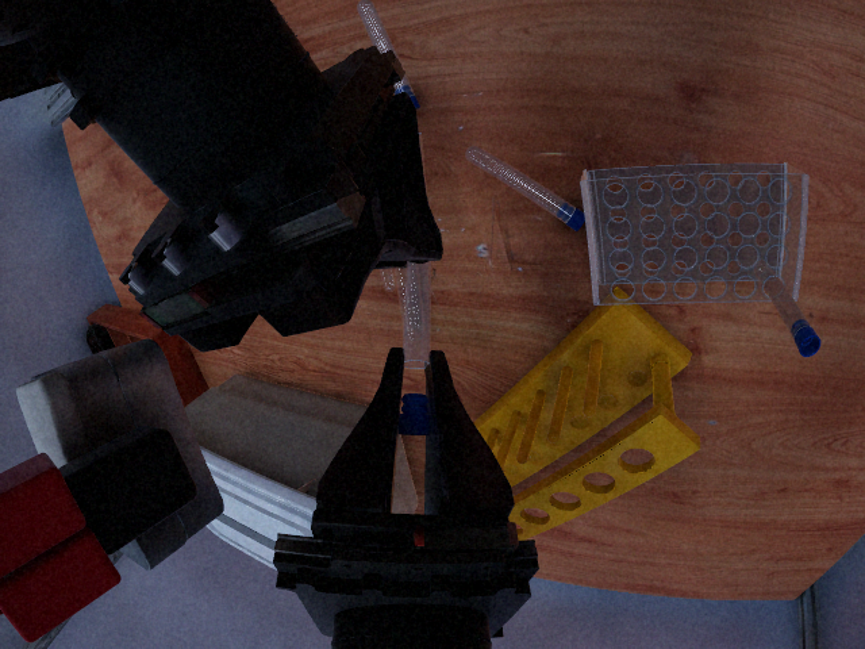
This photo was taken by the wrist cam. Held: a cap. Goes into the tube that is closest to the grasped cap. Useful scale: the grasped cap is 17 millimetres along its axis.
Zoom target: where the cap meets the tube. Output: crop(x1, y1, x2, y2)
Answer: crop(360, 330, 500, 470)
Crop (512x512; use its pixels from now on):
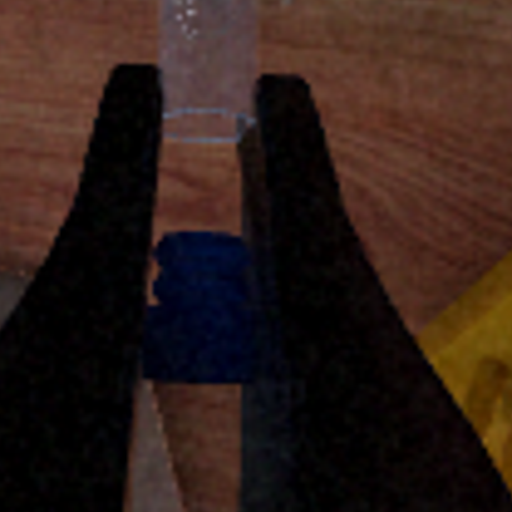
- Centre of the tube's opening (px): (205, 127)
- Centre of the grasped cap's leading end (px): (202, 236)
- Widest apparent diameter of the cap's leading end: 95 px
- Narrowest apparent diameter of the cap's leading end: 12 px
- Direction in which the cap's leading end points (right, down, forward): [0.02, -0.96, 0.29]
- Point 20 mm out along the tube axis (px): (202, 296)
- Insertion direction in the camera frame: [0.01, -0.92, 0.39]
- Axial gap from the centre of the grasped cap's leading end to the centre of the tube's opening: 12.7 mm
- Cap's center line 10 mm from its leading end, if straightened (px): (200, 322)
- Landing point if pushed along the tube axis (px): (204, 131)
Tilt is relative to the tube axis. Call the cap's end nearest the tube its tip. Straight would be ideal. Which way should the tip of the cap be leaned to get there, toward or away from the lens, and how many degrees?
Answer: Away from the lens, 6°
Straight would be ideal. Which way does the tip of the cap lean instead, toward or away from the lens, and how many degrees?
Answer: Toward the lens, 6°
